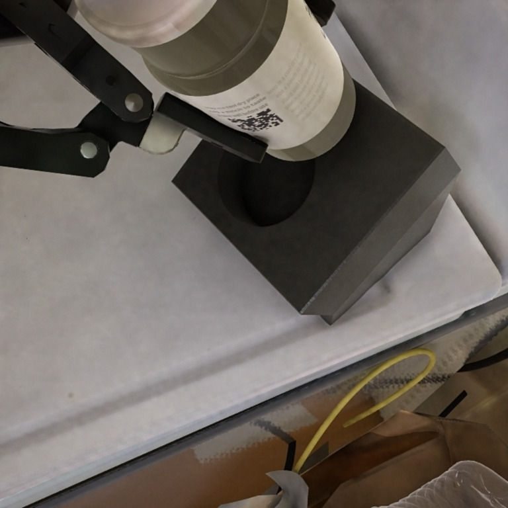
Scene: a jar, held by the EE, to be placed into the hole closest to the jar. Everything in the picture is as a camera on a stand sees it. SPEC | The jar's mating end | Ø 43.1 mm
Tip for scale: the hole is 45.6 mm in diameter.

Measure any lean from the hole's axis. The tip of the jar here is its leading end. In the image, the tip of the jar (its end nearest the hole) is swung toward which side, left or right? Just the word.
left
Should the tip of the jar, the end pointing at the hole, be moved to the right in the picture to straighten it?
Yes
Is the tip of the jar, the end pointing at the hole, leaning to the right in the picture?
No
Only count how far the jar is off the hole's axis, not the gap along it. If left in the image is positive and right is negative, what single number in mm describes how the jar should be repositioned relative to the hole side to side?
+22.8 mm
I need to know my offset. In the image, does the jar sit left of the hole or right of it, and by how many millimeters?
Right of it, 22.8 mm
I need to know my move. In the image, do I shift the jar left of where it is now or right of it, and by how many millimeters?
Left of it, 22.8 mm
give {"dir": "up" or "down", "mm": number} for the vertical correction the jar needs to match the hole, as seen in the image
{"dir": "down", "mm": 20.1}
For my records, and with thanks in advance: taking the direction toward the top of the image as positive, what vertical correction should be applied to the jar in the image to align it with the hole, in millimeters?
-20.1 mm
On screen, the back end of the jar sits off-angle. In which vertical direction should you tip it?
Up
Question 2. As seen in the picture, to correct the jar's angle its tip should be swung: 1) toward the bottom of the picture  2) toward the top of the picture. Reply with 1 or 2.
1
